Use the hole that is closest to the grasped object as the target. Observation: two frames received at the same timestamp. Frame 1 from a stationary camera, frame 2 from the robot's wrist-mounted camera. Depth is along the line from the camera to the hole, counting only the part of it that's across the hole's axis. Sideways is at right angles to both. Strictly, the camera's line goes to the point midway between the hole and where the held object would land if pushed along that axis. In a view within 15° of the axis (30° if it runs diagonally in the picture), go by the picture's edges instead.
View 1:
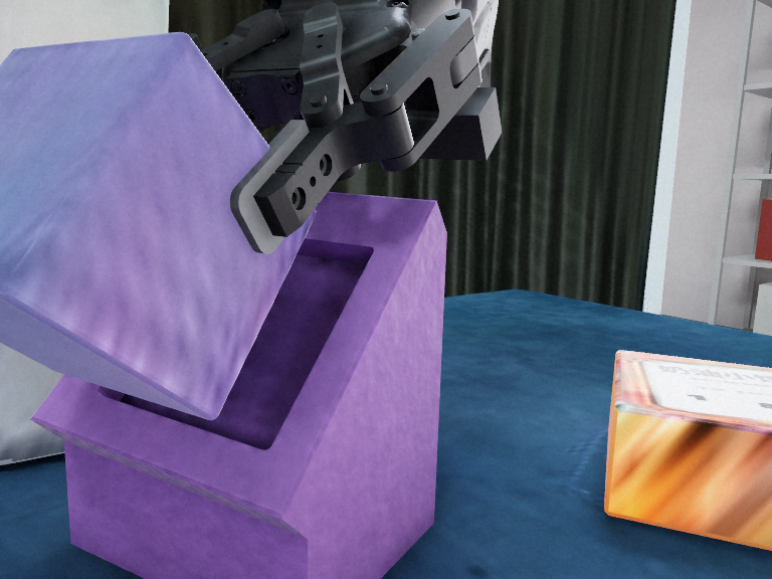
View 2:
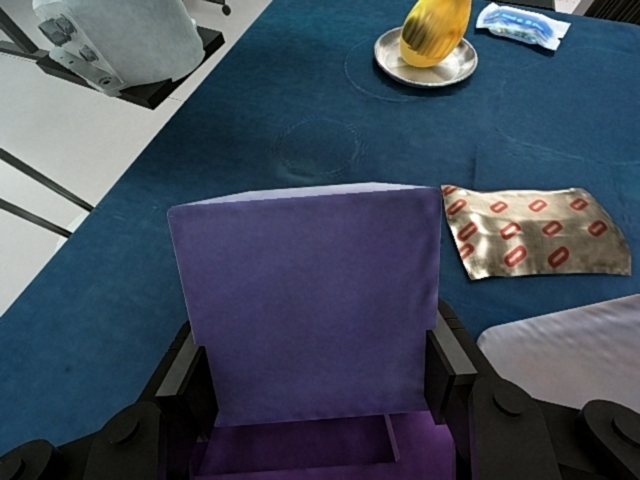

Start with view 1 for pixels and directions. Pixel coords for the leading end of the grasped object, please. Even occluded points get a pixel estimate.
(188, 293)

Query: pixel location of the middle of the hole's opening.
(236, 319)

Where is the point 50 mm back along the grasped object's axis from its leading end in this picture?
(73, 196)

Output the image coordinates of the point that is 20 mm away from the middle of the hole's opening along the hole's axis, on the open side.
(206, 282)

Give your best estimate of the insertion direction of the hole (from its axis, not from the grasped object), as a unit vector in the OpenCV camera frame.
[0.29, 0.61, 0.74]

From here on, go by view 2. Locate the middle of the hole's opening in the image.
(298, 371)

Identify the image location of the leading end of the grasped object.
(320, 346)

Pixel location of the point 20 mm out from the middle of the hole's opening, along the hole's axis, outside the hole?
(293, 337)

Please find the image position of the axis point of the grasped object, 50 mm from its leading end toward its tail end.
(311, 240)

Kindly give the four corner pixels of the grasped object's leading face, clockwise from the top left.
(261, 309), (377, 301), (432, 415), (211, 430)

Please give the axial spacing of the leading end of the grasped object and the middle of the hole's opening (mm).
13 mm

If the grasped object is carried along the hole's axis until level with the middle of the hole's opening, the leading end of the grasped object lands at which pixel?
(322, 367)

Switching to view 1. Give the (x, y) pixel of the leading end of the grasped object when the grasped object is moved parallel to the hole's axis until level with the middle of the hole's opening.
(209, 316)

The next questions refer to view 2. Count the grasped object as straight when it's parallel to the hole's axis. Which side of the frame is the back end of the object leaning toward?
Right

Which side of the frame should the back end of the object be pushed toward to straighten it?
Left

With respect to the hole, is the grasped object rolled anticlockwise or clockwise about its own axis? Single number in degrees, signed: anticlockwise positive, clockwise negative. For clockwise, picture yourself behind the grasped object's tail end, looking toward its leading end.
0

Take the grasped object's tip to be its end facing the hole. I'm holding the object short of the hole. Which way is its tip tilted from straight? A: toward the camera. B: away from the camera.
A

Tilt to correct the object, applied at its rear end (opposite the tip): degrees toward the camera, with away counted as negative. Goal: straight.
7°

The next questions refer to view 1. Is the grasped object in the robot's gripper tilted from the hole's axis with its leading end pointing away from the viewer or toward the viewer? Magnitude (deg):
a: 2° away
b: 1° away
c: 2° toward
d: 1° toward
a

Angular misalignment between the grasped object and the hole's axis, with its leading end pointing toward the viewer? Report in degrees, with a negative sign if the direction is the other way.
-2
